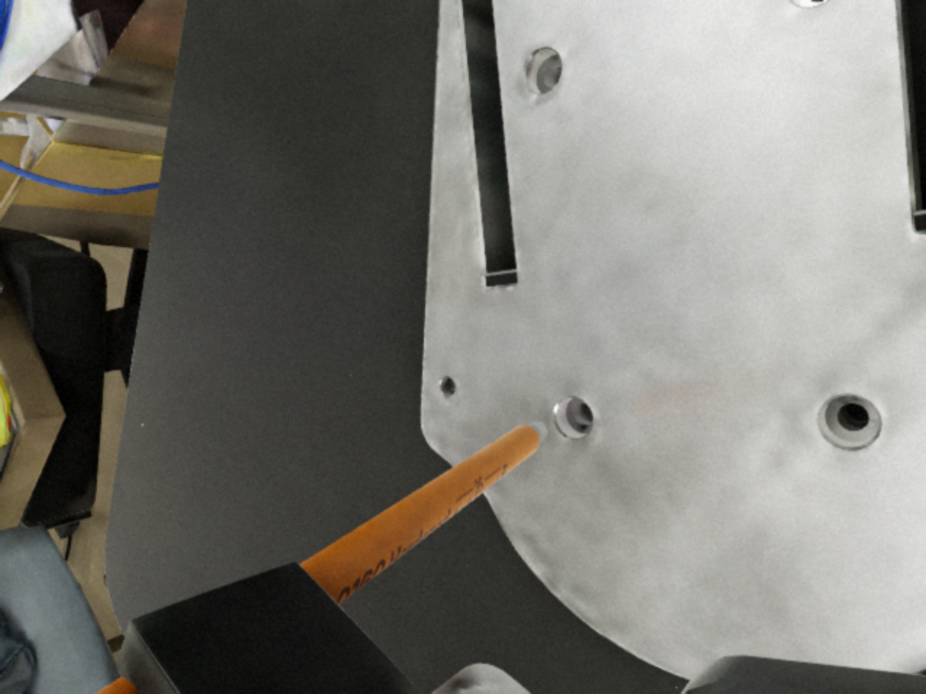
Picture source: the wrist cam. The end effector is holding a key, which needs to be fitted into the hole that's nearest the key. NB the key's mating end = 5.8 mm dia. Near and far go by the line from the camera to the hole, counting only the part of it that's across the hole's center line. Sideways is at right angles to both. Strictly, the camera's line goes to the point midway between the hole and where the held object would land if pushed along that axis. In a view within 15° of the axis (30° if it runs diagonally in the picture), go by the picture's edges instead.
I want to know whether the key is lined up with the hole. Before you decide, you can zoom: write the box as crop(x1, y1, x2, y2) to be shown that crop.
crop(450, 330, 610, 490)
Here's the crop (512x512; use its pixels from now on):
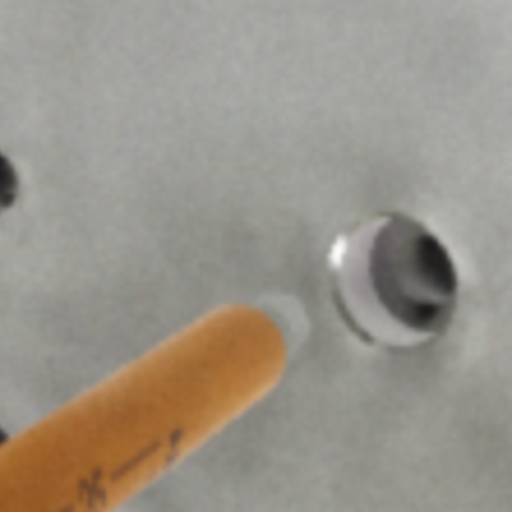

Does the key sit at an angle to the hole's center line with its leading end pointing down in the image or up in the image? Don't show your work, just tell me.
Up

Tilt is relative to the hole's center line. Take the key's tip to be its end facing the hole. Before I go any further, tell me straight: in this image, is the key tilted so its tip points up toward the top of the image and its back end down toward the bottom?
Yes

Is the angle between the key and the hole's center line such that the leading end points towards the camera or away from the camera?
Away

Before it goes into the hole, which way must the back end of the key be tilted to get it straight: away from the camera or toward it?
The back end must be tilted 11° away from the camera.

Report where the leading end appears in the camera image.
(285,319)

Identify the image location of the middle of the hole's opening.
(392,282)

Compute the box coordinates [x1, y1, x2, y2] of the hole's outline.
[334, 218, 452, 346]

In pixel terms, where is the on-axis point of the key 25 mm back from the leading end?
(179,394)

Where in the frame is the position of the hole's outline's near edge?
(447,262)

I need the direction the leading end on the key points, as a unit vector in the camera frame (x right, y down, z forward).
[0.41, -0.11, 0.90]

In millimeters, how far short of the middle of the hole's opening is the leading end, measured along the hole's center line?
19.1 mm

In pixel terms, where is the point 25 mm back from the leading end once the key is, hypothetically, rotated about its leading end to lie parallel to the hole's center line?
(114,380)

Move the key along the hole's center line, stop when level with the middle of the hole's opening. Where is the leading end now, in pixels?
(393,280)
